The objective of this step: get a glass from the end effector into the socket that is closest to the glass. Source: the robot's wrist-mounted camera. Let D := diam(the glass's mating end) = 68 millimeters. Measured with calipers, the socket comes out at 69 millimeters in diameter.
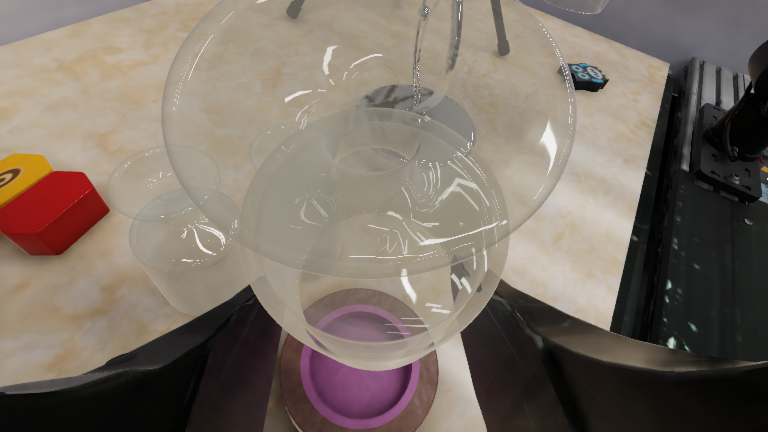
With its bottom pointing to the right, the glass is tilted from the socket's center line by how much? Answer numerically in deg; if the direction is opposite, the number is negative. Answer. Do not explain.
3.9

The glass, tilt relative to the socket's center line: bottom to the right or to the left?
Right

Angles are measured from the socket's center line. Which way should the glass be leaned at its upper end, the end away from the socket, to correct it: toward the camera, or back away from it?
Back away from it

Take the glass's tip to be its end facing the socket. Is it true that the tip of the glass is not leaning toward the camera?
Yes

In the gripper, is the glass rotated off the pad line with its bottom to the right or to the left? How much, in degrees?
Left, 1.3 degrees

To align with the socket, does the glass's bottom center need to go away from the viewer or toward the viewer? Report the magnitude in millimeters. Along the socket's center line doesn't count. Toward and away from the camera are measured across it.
Away, 1.5 mm

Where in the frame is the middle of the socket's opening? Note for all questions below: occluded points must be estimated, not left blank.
[361, 360]

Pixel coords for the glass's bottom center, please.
[377, 282]

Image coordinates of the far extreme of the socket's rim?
[376, 313]

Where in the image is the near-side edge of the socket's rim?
[343, 416]

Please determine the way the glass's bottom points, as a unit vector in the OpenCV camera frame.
[-0.01, 0.42, 0.91]

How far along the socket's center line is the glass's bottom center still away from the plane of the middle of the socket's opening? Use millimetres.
113.7 mm

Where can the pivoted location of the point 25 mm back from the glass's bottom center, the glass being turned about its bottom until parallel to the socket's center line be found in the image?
[386, 251]

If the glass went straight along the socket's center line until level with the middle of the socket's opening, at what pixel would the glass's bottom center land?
[354, 360]

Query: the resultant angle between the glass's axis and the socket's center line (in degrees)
15.0 degrees
